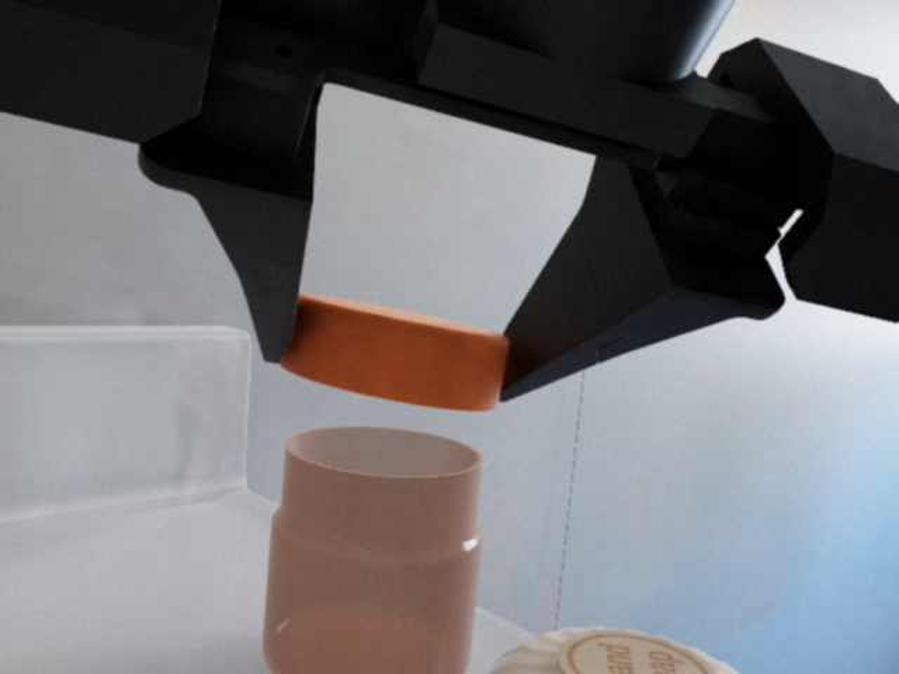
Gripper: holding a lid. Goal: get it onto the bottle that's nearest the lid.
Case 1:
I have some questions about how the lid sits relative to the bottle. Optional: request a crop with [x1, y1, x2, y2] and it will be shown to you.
[150, 160, 530, 540]
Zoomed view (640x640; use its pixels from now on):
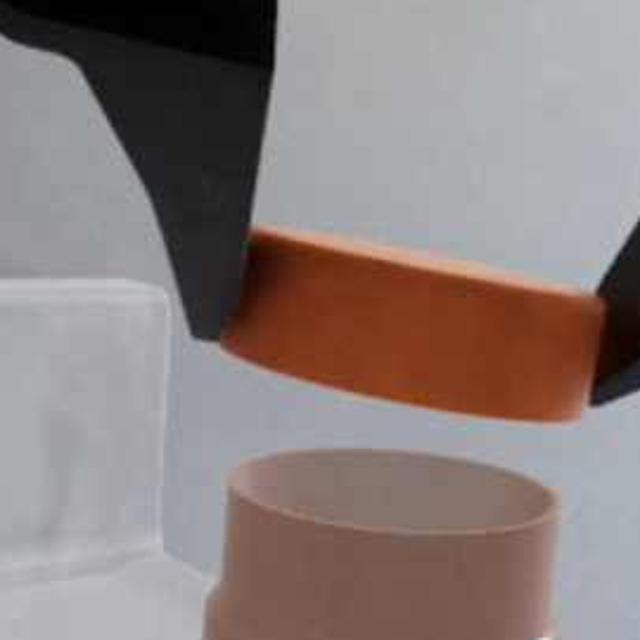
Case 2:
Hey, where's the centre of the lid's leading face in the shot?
(403, 376)
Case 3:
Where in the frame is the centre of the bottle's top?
(396, 486)
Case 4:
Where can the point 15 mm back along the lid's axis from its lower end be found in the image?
(423, 279)
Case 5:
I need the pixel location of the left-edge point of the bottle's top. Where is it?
(228, 472)
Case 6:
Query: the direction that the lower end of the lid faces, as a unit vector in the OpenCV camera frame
[-0.20, 0.98, 0.06]
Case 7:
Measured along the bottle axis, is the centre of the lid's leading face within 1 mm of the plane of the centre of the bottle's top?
No
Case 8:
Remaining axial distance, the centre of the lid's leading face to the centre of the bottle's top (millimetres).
15.1 mm
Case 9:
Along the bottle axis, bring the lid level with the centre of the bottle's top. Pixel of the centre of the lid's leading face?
(394, 474)
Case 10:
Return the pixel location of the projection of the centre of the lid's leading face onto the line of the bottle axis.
(405, 385)
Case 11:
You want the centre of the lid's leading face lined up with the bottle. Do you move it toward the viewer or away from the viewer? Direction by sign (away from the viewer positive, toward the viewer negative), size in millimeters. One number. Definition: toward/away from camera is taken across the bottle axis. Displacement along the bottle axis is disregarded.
-7.3
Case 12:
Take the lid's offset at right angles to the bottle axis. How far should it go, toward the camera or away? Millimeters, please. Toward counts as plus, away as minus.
+7.3 mm
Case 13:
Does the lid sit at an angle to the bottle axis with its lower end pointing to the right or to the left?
Left
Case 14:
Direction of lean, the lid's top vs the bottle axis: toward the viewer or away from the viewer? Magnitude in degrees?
Away, 2.6°
